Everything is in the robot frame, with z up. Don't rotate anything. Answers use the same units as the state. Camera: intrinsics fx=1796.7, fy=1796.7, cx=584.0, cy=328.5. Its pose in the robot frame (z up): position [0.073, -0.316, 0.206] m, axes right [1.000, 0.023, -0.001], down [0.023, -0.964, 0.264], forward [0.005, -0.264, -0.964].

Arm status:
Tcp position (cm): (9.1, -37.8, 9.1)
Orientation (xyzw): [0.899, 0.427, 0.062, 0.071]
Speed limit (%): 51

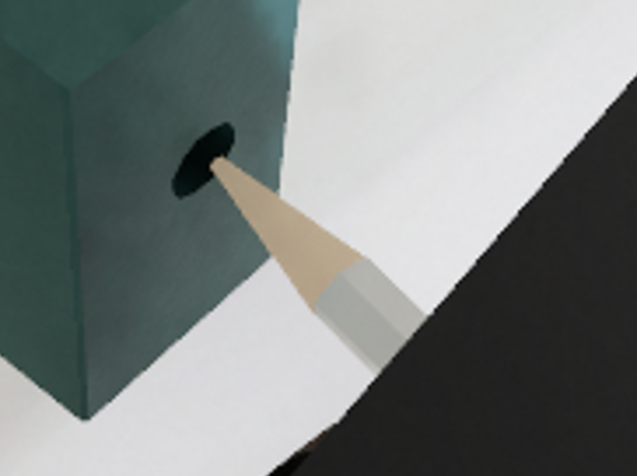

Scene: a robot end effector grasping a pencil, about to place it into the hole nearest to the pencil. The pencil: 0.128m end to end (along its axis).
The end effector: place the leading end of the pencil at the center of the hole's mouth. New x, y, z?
(9.0, -37.8, 9.3)
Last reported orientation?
[0.899, 0.427, 0.062, 0.071]
